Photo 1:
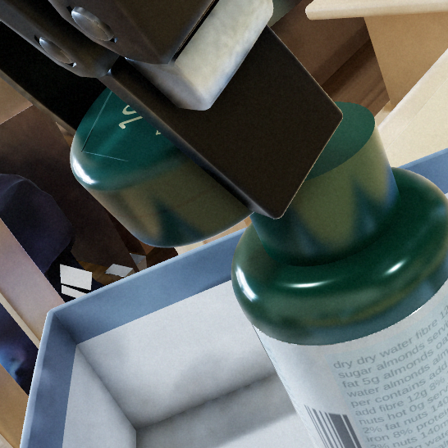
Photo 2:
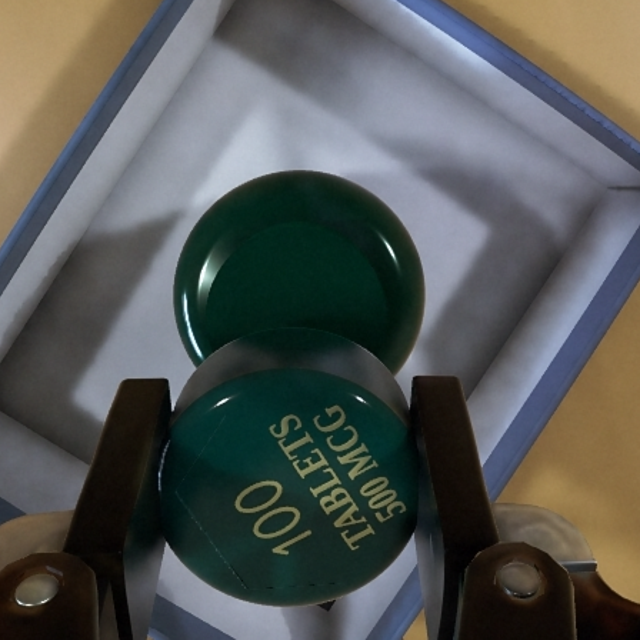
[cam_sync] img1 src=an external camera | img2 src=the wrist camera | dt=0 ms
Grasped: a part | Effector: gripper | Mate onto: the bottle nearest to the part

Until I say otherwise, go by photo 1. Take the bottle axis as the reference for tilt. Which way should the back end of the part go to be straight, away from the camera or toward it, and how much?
Away from the camera, 7 degrees.
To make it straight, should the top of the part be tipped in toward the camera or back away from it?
It should be tipped 7 degrees back away from the camera.
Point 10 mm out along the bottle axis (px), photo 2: (295, 327)
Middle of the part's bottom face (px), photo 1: (217, 165)
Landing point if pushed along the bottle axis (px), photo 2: (294, 424)
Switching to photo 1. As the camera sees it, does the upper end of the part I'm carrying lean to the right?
No
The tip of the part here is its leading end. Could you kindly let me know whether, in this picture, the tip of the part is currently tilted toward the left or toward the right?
The tip is tilted toward the right.
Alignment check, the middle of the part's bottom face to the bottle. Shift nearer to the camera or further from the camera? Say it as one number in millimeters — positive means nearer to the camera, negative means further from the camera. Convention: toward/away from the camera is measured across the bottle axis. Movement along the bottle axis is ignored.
-9.1
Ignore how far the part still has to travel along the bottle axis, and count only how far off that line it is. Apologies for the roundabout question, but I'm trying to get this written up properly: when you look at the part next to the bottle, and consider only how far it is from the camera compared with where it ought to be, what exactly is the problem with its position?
It's too close to the camera
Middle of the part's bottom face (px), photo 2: (292, 436)
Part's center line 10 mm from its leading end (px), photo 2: (290, 470)
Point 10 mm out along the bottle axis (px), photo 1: (283, 99)
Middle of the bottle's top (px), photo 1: (300, 142)
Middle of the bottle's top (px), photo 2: (296, 317)
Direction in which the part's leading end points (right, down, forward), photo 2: [-0.05, -0.28, 0.96]
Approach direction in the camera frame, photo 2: [-0.05, -0.06, 1.00]
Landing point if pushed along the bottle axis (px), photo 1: (231, 195)
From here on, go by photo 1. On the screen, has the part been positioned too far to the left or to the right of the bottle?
It has been positioned too far to the left.
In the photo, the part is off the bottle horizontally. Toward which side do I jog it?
The right side
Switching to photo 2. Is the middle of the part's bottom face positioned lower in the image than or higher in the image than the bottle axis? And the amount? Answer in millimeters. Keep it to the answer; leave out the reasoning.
18.7 mm lower
